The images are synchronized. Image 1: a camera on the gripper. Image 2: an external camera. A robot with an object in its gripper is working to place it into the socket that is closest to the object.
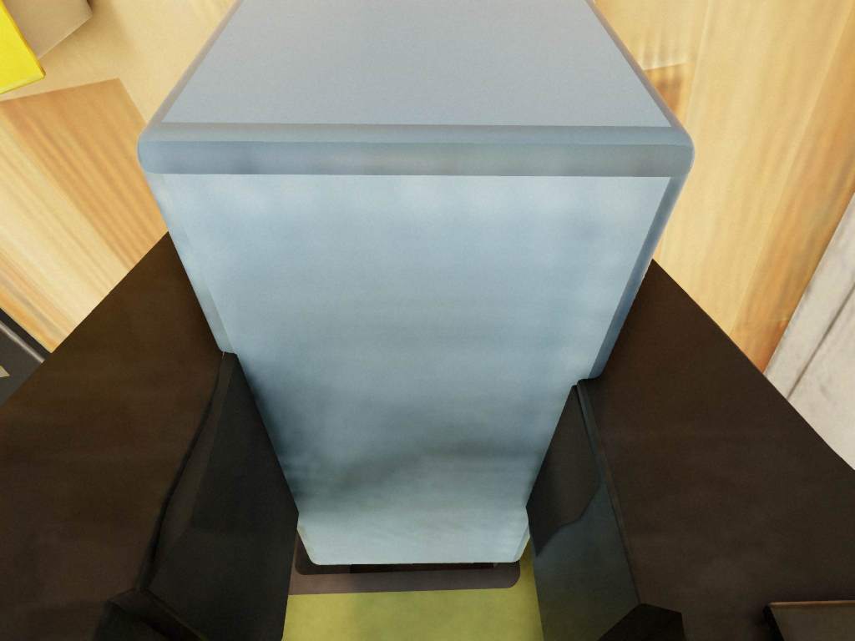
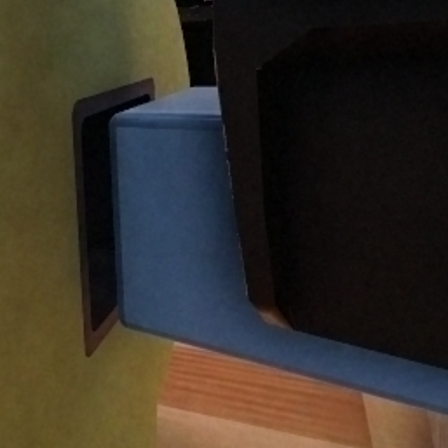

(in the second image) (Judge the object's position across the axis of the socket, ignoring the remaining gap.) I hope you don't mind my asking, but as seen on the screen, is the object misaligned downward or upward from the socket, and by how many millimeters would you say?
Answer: Upward, 1 mm
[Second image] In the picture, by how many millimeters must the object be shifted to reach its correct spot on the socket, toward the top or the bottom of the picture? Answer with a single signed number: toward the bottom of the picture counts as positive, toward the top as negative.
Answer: +1 mm
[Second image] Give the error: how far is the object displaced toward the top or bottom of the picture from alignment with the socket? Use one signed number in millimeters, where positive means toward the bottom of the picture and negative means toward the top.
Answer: -1 mm
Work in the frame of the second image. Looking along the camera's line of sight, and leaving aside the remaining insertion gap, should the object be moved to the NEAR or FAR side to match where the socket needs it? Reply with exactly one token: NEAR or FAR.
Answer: FAR
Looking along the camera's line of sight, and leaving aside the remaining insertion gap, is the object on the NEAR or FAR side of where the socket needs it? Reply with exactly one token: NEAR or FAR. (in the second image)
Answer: NEAR
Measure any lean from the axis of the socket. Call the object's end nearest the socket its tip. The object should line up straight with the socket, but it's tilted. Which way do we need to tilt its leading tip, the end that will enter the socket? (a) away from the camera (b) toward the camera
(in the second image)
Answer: b
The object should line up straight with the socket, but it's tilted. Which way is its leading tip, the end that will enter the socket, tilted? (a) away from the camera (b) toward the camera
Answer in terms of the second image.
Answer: a
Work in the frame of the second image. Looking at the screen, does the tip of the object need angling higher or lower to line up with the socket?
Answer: Lower
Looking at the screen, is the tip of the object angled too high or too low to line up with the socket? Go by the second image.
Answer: Too high
